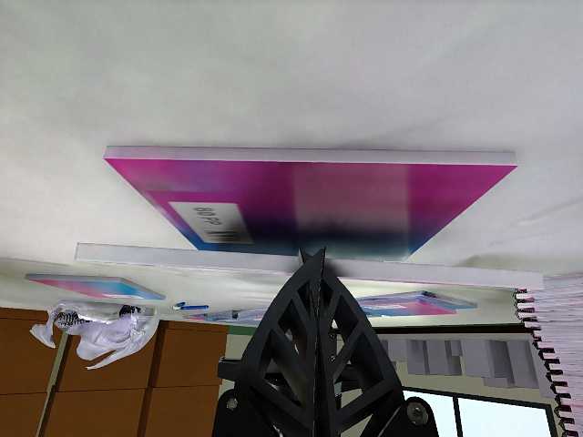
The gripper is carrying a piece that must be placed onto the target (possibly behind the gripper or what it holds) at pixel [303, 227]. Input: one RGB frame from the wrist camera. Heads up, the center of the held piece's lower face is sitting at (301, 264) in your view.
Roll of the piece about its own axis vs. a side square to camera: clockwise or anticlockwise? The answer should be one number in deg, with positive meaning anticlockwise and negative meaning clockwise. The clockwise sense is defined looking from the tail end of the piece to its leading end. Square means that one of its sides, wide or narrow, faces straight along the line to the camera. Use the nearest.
-2

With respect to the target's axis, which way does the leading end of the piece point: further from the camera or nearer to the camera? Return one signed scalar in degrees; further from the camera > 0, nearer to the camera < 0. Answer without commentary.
-11

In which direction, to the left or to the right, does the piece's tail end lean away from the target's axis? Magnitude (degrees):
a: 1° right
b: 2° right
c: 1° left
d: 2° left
d

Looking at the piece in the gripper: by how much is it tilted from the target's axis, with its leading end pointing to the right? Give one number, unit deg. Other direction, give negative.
2

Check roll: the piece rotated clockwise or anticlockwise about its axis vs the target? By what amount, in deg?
Clockwise, 2°

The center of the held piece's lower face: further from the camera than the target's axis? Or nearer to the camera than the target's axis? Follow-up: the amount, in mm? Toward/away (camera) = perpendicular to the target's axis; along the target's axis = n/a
Nearer, 7 mm

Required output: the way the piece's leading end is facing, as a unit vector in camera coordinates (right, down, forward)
[0.06, -0.98, 0.18]
